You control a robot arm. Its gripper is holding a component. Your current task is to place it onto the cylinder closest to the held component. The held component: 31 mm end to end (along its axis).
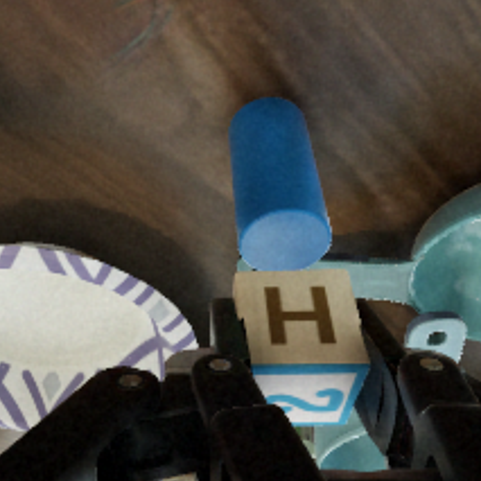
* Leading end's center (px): (284, 302)
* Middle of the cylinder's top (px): (284, 244)
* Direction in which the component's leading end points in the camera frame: [-0.01, -0.78, 0.63]
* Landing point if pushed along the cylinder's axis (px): (275, 238)
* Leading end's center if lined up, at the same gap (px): (294, 308)
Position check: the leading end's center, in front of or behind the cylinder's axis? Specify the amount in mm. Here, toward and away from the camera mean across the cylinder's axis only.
3 mm in front
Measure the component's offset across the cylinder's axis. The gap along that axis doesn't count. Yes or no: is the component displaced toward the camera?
Yes
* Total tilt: 1°
